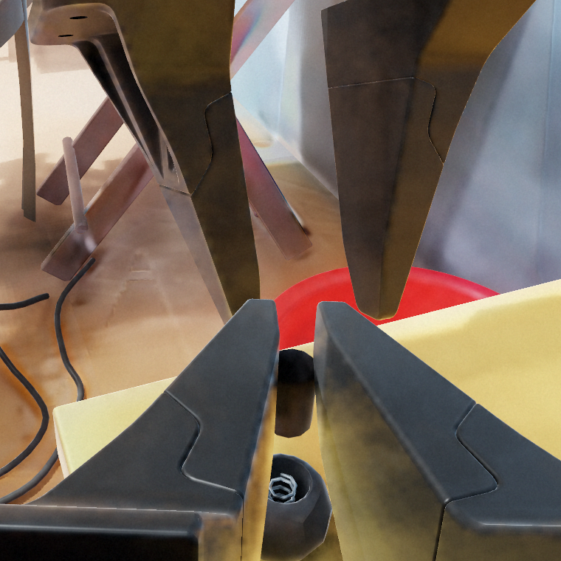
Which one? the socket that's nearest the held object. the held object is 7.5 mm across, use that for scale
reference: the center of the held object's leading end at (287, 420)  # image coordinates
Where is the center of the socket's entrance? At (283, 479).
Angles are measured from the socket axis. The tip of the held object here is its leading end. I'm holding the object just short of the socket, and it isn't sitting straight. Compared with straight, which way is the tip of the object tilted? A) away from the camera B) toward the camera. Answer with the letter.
A
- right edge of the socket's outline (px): (310, 483)
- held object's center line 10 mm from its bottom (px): (291, 376)
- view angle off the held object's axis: 39.9°
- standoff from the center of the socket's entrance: 0.0137 m
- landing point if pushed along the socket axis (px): (281, 477)
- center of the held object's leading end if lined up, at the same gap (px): (289, 422)
